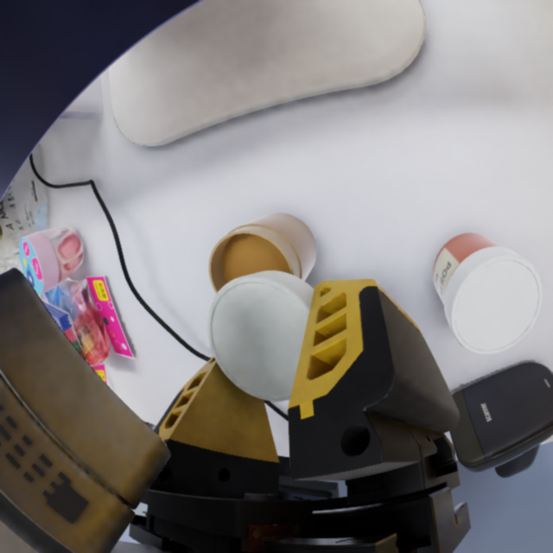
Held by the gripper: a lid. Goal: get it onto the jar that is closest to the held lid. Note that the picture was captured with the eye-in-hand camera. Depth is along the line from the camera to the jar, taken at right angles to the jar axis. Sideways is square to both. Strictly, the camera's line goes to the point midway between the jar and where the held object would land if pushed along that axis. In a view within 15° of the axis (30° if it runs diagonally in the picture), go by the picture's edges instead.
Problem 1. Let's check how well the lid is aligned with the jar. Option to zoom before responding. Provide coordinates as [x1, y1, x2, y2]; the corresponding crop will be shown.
[150, 180, 420, 450]
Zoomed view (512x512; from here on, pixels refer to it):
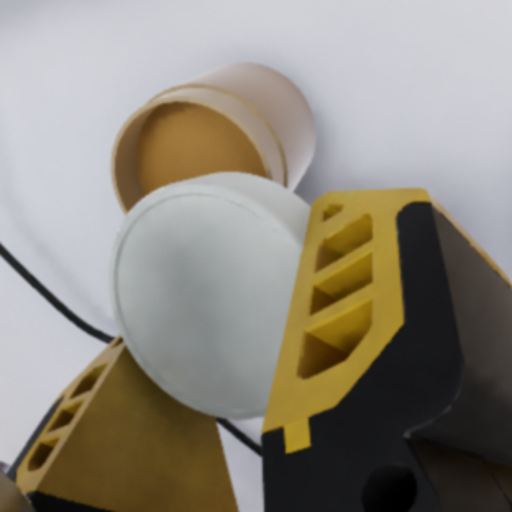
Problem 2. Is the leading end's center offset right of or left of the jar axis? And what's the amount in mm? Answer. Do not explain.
right, 27 mm
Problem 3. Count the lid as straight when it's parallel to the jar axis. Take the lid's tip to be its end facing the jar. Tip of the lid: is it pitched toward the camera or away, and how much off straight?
Away, 3°
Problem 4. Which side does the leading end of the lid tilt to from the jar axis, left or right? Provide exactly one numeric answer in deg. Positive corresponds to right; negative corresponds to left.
14
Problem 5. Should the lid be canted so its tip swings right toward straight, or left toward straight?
Left
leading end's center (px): (238, 288)
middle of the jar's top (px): (186, 183)
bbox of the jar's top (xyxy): [110, 95, 274, 262]
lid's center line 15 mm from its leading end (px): (204, 310)
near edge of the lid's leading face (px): (314, 209)
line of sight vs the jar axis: 32°
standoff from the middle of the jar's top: 23 mm
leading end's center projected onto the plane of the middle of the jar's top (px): (265, 242)
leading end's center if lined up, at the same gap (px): (146, 219)
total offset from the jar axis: 27 mm
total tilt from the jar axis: 15°
